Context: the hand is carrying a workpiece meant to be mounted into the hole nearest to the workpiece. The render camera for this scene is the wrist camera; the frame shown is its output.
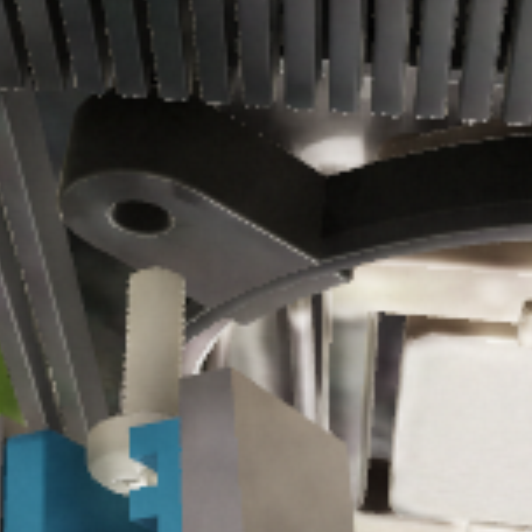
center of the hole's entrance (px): (140, 218)
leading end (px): (157, 277)
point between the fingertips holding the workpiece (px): (155, 447)
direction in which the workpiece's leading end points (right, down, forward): [0.05, -0.91, 0.42]
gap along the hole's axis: 3 mm
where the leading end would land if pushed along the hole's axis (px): (164, 235)
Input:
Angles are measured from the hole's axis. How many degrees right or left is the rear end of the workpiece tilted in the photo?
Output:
6.3° right.
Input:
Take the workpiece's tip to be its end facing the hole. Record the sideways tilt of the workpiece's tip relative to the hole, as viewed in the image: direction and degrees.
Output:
Left, 6.3°
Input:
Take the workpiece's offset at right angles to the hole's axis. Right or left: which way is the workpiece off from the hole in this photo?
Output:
It's off to the right.
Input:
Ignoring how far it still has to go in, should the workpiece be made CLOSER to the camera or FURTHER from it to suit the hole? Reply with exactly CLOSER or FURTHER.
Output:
CLOSER
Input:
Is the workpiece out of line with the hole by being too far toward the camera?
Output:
No
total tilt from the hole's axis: 6.3 deg
